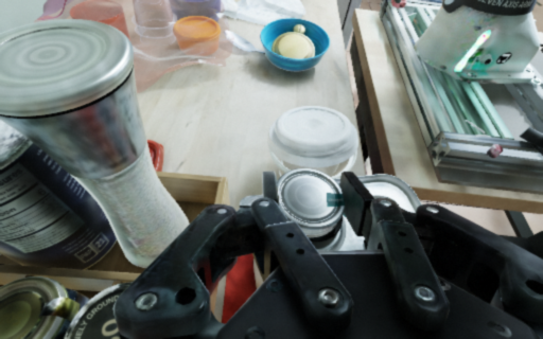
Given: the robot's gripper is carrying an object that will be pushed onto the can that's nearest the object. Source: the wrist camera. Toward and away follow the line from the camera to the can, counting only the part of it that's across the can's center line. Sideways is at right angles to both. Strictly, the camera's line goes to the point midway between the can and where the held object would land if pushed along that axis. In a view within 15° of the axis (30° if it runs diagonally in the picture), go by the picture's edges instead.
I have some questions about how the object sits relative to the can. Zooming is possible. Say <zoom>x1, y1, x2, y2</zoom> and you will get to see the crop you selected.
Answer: <zoom>230, 150, 360, 280</zoom>
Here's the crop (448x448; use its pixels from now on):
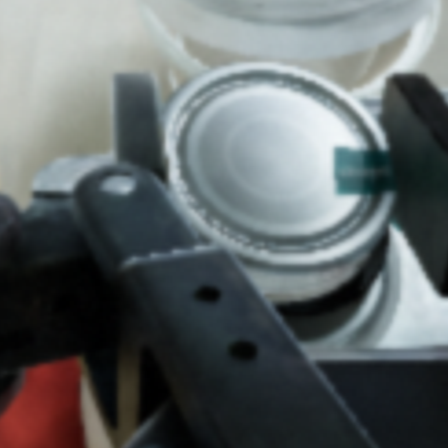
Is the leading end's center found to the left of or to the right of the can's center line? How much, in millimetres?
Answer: Left, 6 mm
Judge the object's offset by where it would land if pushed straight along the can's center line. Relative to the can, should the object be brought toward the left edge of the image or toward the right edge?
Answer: It should be brought toward the right edge.
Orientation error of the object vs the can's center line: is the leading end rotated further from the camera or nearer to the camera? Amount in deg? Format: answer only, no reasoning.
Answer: Nearer, 3°
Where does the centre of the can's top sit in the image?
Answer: (285, 216)
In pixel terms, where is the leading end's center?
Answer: (260, 196)
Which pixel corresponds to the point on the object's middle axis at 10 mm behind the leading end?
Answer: (272, 165)
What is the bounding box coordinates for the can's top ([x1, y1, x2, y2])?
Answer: [180, 129, 390, 317]
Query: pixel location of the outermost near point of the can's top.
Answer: (251, 307)
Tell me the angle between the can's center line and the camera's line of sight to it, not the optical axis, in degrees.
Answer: 31°
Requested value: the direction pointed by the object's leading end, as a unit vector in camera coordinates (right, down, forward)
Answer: [-0.10, 0.63, 0.77]
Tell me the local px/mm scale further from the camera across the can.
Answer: 4.7
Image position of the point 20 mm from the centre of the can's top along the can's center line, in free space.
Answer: (310, 158)
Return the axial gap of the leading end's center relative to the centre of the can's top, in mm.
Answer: 3 mm
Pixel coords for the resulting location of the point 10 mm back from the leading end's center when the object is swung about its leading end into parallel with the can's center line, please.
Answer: (271, 167)
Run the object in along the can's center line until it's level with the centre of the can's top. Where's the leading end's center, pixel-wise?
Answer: (257, 204)
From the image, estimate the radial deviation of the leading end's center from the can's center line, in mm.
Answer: 6 mm
